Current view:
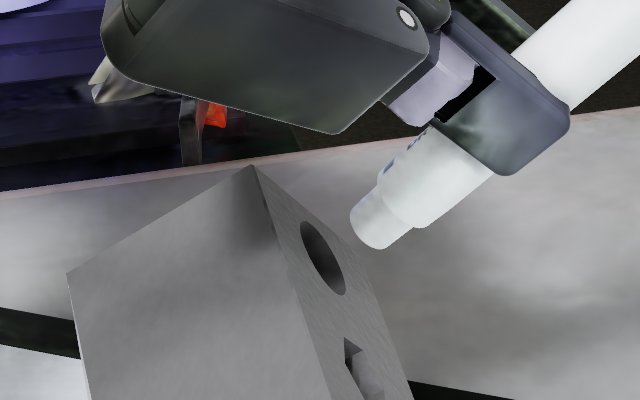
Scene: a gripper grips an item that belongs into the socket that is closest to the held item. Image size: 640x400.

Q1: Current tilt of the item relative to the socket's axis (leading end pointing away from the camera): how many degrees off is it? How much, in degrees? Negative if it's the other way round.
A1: 20
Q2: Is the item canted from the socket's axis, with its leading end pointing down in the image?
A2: yes
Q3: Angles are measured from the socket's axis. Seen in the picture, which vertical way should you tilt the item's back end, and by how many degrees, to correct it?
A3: Down, 9°
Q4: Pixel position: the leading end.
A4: (367, 229)
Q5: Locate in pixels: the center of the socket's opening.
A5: (323, 257)
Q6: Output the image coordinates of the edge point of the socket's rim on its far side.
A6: (332, 252)
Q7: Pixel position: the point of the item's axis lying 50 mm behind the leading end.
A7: (506, 110)
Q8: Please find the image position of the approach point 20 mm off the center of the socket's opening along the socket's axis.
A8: (389, 220)
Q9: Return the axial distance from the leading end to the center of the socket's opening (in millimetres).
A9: 14.1 mm
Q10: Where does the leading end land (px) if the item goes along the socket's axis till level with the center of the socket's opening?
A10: (321, 255)
